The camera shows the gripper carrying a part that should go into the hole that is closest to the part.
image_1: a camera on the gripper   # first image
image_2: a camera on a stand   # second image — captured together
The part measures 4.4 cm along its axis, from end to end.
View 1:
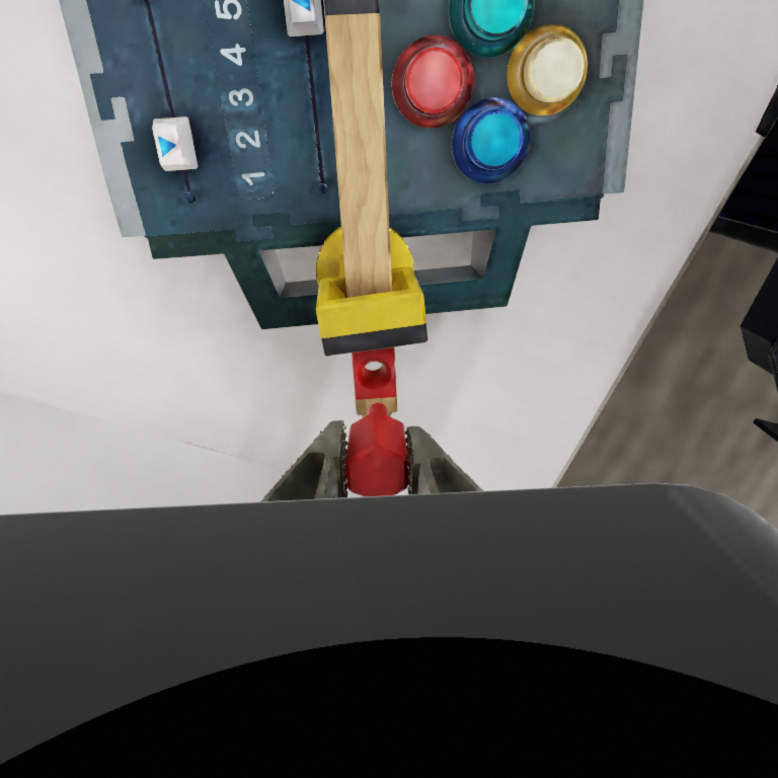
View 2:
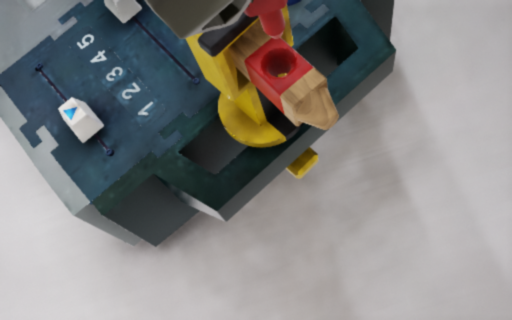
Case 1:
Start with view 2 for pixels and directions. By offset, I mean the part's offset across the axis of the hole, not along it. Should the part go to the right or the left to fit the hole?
It should go to the left.
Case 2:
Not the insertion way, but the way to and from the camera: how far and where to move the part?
2.7 mm farther from the camera
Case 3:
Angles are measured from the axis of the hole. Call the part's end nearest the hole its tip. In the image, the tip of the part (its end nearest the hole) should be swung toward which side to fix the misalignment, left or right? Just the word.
left
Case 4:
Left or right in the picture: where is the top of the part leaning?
Left
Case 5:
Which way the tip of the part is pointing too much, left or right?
It points too much to the right.
